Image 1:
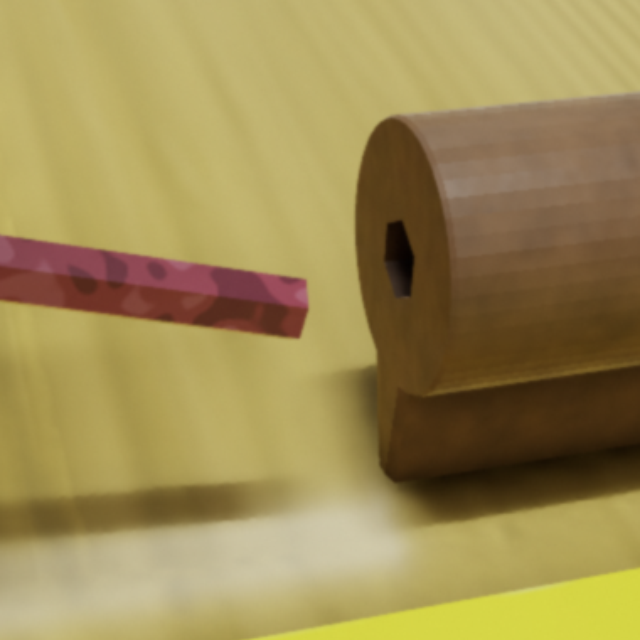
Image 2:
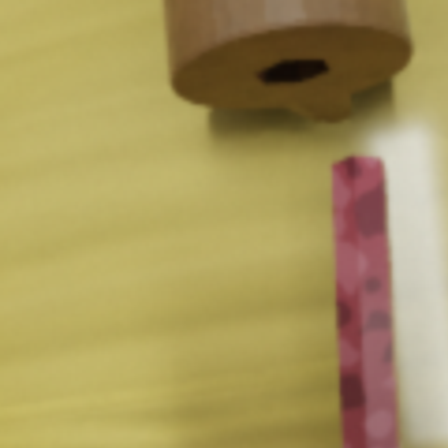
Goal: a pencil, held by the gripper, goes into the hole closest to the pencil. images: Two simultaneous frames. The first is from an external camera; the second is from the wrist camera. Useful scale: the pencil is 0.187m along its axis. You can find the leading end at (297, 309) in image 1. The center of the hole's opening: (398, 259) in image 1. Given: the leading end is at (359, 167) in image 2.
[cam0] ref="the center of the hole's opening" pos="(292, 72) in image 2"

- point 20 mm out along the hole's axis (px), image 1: (226, 280)
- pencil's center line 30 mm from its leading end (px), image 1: (14, 271)
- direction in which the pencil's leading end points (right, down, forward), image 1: [0.94, 0.07, 0.32]
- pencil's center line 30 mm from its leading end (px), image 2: (370, 408)
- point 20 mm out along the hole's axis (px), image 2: (314, 223)
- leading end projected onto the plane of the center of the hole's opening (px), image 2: (344, 64)
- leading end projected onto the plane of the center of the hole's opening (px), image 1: (418, 294)
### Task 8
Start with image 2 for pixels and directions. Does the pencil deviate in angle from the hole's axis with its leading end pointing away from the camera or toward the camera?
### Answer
away
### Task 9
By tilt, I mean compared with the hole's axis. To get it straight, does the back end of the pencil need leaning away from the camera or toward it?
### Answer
Away from the camera
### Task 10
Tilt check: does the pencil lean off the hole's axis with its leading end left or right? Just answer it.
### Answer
right
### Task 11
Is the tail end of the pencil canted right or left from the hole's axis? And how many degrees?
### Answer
left, 6 degrees
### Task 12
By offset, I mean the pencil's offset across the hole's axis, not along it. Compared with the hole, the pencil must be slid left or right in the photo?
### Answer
Left
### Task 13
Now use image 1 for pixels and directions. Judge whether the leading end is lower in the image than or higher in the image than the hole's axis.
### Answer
lower
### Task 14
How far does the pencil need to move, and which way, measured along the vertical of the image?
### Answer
4.0 mm toward the top
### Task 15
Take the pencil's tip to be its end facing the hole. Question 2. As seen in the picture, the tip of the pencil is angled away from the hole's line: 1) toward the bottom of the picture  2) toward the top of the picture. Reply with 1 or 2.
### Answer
1
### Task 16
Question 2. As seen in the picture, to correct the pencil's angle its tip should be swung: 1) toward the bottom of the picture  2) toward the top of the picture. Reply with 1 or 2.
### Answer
2
